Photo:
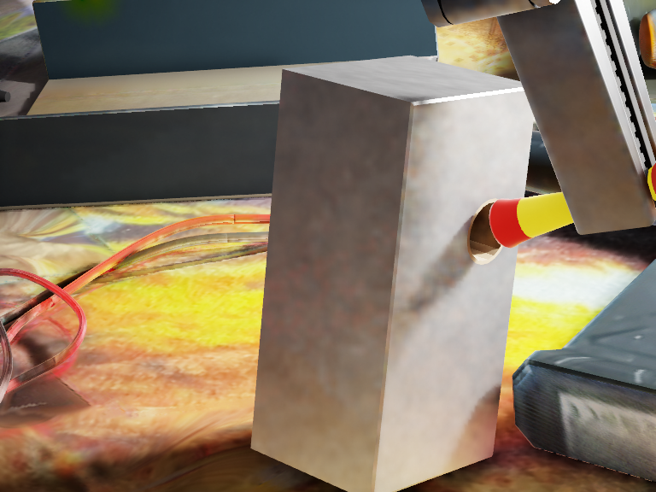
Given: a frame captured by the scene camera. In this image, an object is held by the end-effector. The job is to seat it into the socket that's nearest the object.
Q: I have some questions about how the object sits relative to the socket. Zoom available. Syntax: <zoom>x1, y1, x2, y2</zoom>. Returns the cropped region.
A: <zoom>420, 130, 570, 280</zoom>
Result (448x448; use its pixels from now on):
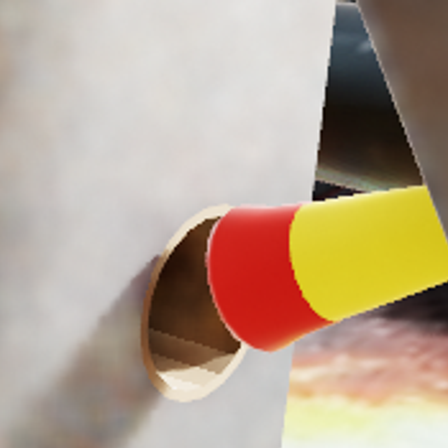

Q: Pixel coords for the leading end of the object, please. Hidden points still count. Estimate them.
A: [238, 283]

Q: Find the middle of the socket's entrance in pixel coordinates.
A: [204, 303]

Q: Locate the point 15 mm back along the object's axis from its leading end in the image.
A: [380, 246]

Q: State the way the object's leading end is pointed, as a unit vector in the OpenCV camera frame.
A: [-0.77, 0.21, 0.60]

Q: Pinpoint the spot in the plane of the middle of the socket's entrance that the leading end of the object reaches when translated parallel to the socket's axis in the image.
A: [198, 271]

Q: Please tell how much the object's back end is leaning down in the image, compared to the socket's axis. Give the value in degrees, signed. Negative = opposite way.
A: -27

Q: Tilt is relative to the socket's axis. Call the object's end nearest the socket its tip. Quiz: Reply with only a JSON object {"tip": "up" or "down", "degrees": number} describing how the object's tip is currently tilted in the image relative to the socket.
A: {"tip": "down", "degrees": 27}

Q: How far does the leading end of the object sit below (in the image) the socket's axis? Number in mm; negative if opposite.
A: -2.6

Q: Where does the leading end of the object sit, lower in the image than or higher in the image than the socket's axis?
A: higher

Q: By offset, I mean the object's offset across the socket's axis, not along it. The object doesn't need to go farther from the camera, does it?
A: Yes, it does.

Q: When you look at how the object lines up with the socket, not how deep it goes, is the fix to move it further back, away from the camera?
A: Yes

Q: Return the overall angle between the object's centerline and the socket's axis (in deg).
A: 27 degrees
